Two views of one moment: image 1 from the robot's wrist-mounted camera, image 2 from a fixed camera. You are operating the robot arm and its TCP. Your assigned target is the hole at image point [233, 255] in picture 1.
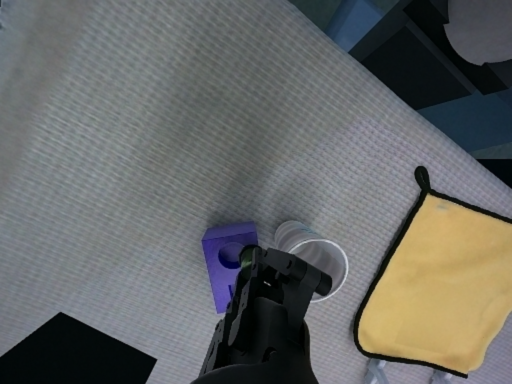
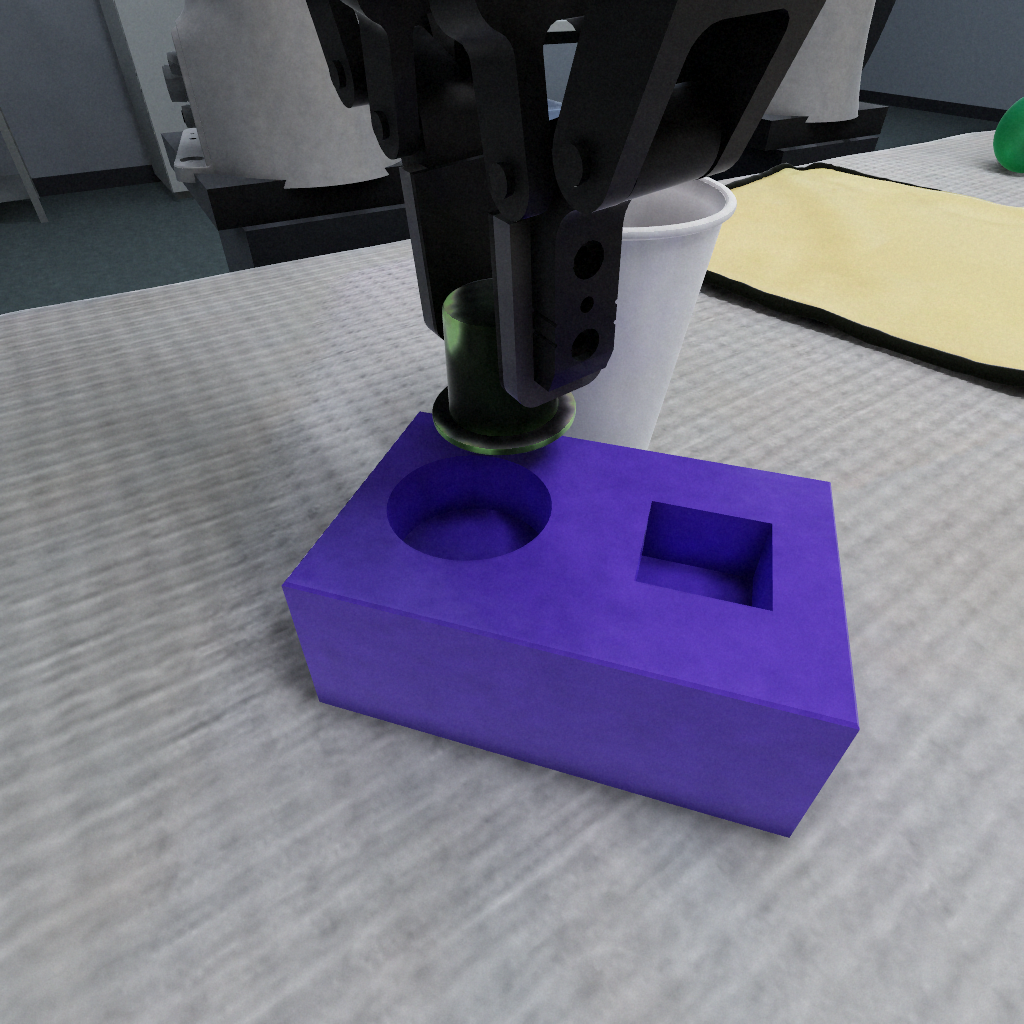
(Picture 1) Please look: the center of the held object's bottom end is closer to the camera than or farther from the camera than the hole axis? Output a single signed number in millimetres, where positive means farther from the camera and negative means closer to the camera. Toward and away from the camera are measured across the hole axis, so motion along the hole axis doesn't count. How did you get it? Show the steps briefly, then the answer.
Picture 1: leading end at [252, 257], hole at [233, 255]
Picture 2: leading end at [504, 411], hole at [469, 502]
Let g be the gap along the axis, d the offset away from picture 1's camera, and s the offset to the right in picture 1
s ≈ 23.2 mm
In picture 1 it looks 1.0 mm out along the axis: 0.5 g + 0.86 d - 0.08 s = 1.0
In picture 2 it looks 21.5 mm out along the axis: 0.77 g - 0.31 d + 0.55 s = 21.5
Solving: g = 10.3 mm, d = -2.7 mm
So: -2.7

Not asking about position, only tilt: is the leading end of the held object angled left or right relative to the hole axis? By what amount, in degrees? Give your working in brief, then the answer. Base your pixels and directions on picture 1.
Leading end at [252, 257]
10 mm back along its center line: [252, 262]
If it were straight, that would be at [252, 262]
The difference has a component of 0.6 px left
At about 0.87 px/mm, that's 0.6 / 0.87 = 0.7 mm
Its back end leans asin(0.7 / 10) = 4° that way, so its leading end points right
So: 4° right

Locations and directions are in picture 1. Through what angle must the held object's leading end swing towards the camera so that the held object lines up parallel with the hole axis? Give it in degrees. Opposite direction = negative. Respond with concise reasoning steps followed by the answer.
Leading end at [252, 257]
10 mm back along its center line: [252, 262]
If it were straight, that would be at [252, 262]
The difference has a component of 0.2 px closer to the camera
At about 0.8 px/mm, that's 0.2 / 0.8 = 0.2 mm
Its back end leans asin(0.2 / 10) = 1° that way, so its leading end points farther from the camera
So: 1
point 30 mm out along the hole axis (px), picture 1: [232, 270]
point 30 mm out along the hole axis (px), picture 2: [464, 383]
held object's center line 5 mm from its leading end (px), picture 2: [503, 393]
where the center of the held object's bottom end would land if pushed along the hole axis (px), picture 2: [504, 447]
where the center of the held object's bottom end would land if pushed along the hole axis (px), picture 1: [251, 253]

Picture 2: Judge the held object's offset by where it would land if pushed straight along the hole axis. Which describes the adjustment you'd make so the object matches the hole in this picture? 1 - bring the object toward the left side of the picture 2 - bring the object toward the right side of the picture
1

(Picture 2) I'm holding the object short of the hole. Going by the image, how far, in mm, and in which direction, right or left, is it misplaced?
8.5 mm, right

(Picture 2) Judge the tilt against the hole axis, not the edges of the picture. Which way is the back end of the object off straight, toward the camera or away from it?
Toward the camera, by 3°.

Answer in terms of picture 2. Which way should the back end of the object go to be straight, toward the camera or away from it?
Away from the camera, by 3°.
